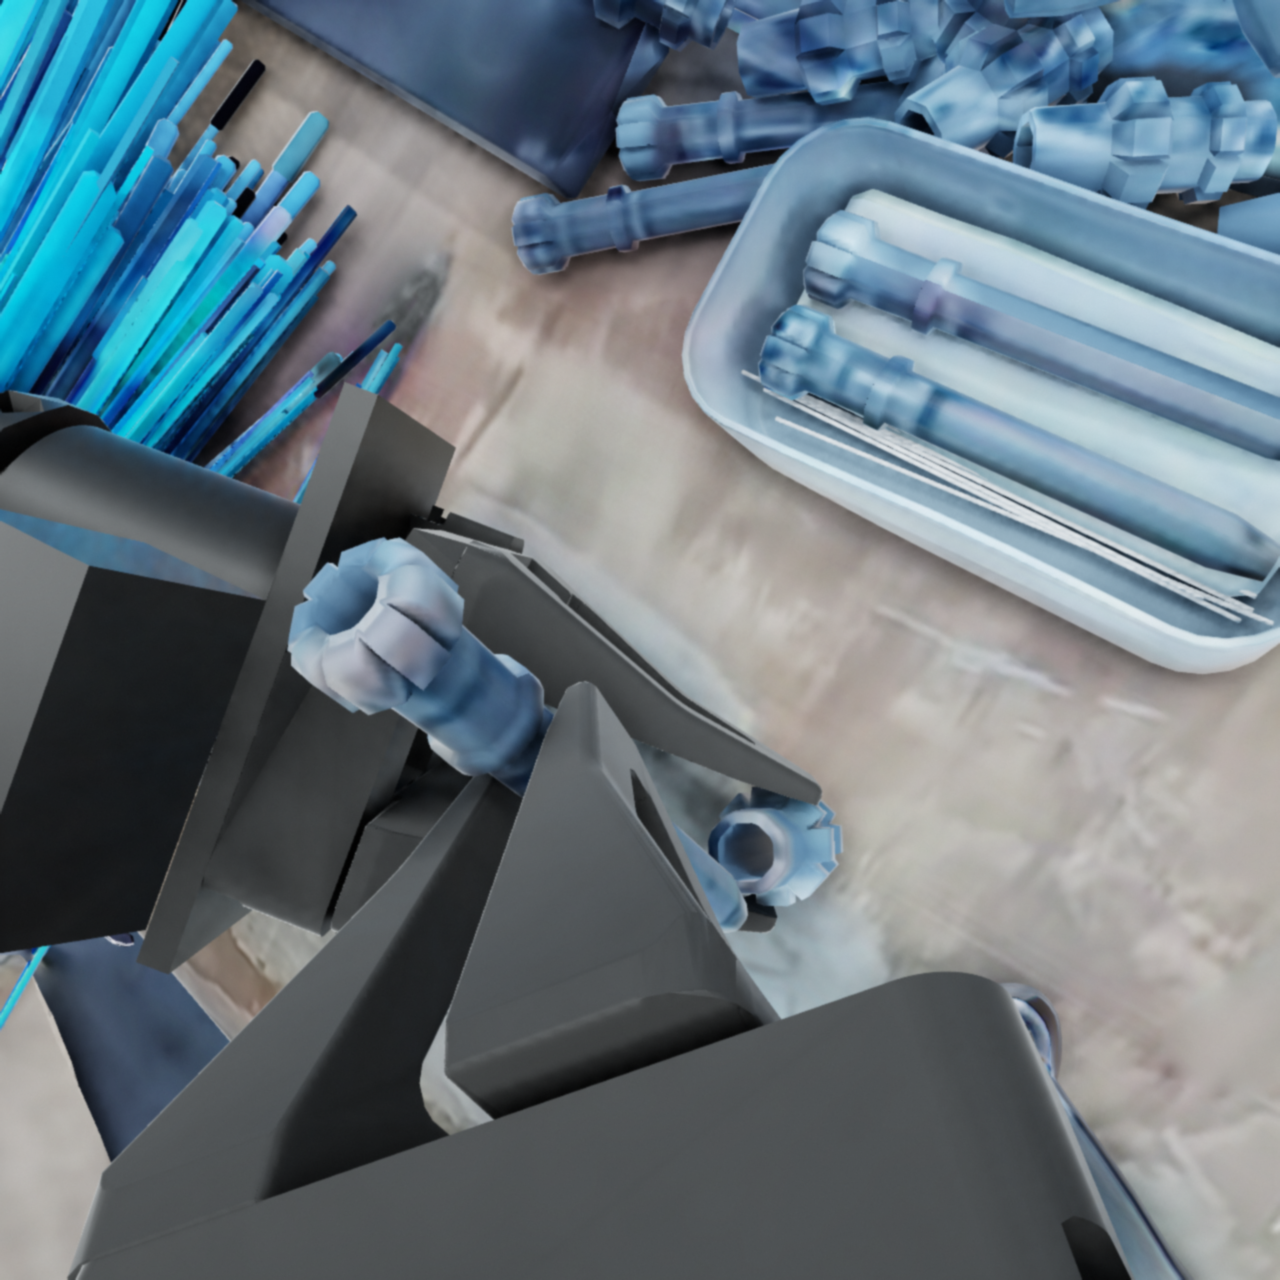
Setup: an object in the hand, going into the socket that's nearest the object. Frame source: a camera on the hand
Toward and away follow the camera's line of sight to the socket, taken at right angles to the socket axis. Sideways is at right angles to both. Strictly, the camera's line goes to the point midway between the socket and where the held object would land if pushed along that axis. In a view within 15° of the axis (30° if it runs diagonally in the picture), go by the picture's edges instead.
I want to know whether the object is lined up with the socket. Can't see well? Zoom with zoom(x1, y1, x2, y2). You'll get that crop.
zoom(570, 690, 890, 1010)
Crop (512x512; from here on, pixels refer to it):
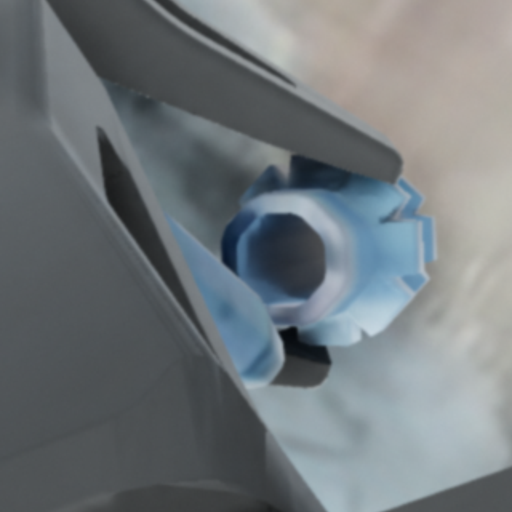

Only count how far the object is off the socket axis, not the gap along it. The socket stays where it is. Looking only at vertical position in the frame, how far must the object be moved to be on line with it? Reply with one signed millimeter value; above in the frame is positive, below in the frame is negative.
+8.9 mm

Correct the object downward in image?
No

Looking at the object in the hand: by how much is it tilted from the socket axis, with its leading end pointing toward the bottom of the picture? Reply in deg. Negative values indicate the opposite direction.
+26

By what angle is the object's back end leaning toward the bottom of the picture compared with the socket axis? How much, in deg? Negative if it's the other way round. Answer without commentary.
-26
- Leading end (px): [254, 357]
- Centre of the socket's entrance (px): [280, 259]
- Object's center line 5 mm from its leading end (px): [236, 341]
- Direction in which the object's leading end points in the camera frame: [0.45, 0.51, 0.73]
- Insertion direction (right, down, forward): [0.39, 0.10, 0.91]
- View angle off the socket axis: 18°
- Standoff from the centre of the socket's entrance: 8.7 mm
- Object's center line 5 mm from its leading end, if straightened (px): [239, 363]
